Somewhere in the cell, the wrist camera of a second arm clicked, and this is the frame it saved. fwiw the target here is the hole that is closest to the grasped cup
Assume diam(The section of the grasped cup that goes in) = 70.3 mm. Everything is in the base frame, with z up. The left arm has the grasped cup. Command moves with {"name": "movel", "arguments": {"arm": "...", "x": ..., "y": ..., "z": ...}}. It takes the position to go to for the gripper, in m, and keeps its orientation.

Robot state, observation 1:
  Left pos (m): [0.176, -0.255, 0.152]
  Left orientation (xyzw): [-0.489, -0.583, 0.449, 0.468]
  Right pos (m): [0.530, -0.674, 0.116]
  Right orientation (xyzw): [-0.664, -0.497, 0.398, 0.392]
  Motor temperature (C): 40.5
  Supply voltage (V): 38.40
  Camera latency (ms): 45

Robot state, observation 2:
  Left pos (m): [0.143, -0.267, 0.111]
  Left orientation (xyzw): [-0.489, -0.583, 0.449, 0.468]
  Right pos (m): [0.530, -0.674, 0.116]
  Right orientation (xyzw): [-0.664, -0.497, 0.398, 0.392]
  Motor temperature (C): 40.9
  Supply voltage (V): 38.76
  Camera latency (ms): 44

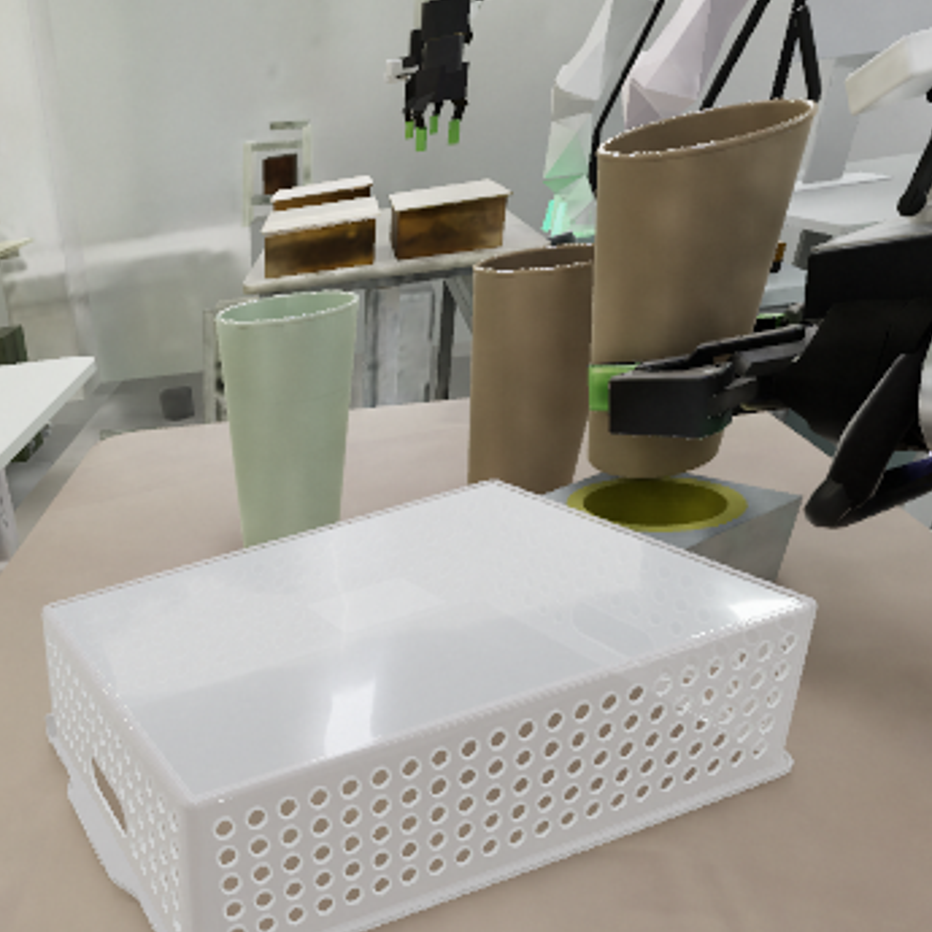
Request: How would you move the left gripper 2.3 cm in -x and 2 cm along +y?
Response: {"name": "movel", "arguments": {"arm": "left", "x": 0.120, "y": -0.247, "z": 0.111}}
